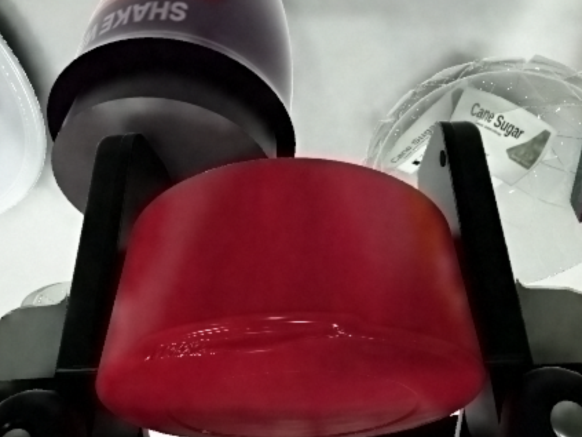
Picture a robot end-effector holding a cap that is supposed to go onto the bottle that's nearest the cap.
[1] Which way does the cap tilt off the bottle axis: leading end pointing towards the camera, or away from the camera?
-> towards
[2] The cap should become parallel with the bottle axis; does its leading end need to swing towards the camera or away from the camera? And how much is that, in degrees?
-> 3 degrees away
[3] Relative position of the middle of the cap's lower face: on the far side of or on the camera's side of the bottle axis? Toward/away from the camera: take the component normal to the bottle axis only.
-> camera's side
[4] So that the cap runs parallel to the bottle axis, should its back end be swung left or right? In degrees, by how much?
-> 0 degrees
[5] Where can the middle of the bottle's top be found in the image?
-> [168, 185]
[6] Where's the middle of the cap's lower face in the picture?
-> [293, 262]
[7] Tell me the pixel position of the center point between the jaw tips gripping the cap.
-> [291, 140]
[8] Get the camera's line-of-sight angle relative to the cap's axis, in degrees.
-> 59
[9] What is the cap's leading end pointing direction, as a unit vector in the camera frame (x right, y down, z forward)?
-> [-0.04, -0.78, 0.63]
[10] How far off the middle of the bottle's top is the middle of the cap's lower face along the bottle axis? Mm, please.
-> 21.8 mm
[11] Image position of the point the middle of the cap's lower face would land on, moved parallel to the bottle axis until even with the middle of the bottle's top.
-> [291, 166]
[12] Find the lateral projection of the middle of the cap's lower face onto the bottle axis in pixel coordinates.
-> [147, 282]
